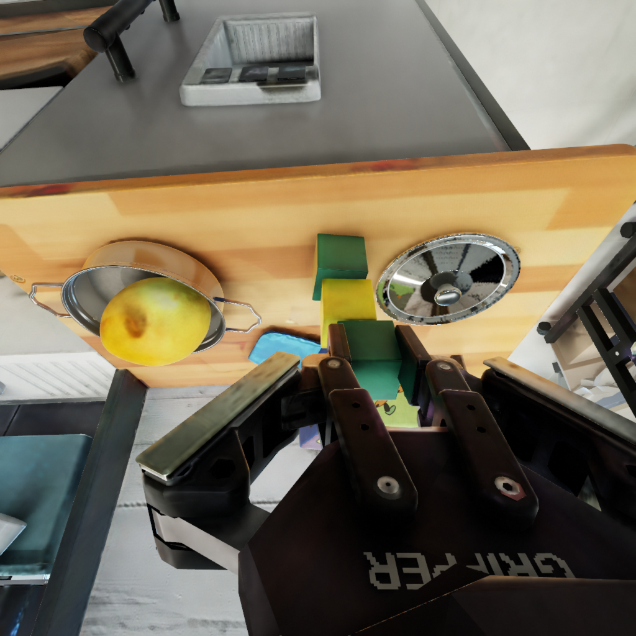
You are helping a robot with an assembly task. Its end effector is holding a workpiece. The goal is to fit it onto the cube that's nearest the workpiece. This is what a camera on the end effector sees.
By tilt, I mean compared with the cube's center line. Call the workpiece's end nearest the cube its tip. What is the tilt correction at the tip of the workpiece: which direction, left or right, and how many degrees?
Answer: Right, 3°
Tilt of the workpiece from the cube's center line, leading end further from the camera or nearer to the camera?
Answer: Further
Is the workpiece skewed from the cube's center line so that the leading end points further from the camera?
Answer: Yes
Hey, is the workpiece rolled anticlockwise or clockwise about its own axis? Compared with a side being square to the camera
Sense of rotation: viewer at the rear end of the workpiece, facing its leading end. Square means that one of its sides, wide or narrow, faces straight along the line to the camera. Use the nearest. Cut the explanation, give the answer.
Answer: Clockwise
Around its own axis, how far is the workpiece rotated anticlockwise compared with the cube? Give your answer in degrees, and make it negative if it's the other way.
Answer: 2
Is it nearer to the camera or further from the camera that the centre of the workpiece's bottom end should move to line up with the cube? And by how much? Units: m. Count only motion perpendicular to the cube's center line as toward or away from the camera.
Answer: Further, 0.0031 m
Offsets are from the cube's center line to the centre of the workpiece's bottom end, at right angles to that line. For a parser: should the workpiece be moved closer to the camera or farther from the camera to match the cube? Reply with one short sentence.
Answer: It should be moved farther from the camera.
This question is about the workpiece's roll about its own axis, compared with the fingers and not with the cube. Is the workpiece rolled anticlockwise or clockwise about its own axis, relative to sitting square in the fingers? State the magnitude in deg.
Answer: Anticlockwise, 2 degrees
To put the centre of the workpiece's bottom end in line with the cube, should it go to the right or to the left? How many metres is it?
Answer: Left, 0.0080 m
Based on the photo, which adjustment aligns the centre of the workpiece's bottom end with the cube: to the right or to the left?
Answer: Left
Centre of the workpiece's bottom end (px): (362, 340)
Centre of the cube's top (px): (347, 335)
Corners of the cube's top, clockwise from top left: (324, 318), (378, 319), (367, 349), (320, 348)
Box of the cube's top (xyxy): [320, 318, 378, 349]
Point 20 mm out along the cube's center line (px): (349, 366)
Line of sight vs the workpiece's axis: 43 degrees
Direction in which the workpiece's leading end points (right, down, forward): [-0.03, -0.62, 0.78]
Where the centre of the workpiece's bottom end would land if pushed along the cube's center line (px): (361, 330)
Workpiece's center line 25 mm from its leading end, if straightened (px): (366, 383)
